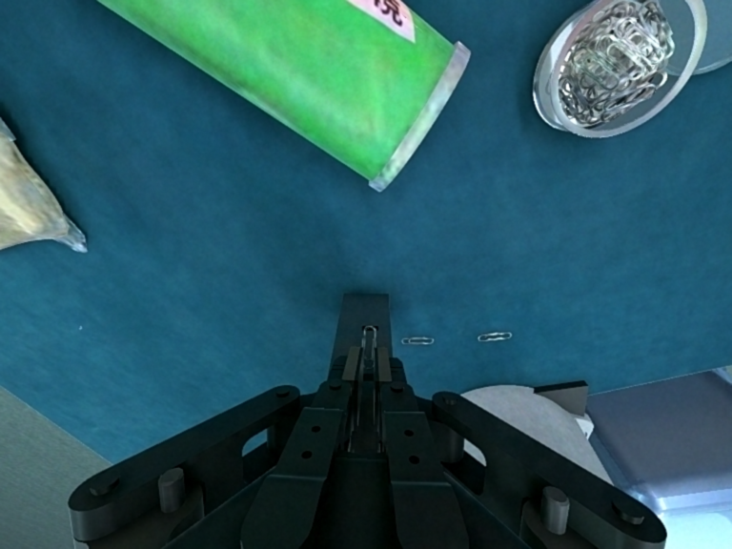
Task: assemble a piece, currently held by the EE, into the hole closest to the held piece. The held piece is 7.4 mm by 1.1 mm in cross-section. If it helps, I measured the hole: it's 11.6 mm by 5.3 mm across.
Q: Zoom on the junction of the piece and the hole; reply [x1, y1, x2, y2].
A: [330, 300, 430, 400]
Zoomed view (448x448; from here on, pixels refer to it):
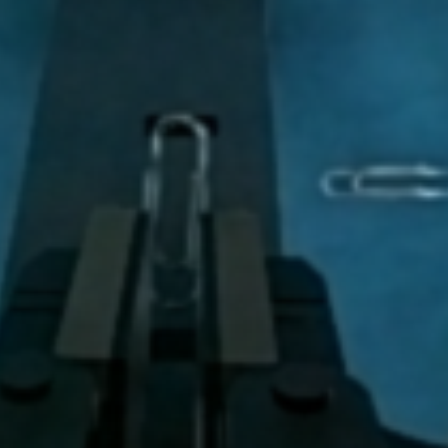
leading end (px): (174, 310)
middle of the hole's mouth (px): (173, 344)
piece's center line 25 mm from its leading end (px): (176, 137)
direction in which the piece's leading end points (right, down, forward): [-0.01, 0.92, 0.39]
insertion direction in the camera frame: [0.00, 0.88, 0.48]
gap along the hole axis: 4 mm
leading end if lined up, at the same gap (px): (173, 320)
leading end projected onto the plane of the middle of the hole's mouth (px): (174, 334)
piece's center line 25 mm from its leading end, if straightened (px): (174, 150)
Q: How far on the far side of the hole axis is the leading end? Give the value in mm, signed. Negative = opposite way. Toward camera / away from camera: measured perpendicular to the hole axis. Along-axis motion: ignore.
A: 2
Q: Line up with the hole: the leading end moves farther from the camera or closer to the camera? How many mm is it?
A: closer, 2 mm
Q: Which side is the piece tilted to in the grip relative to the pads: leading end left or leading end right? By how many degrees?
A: 0°
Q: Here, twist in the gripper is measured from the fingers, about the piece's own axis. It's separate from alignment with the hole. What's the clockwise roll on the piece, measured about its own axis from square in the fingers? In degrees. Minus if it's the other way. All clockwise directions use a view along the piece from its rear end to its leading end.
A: 6
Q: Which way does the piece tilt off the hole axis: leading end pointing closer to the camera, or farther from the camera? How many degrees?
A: closer, 6°
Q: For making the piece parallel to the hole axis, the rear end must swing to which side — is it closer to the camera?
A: yes
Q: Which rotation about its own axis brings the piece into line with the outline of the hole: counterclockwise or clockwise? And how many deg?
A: counterclockwise, 7°
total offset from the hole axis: 2 mm
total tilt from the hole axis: 6°
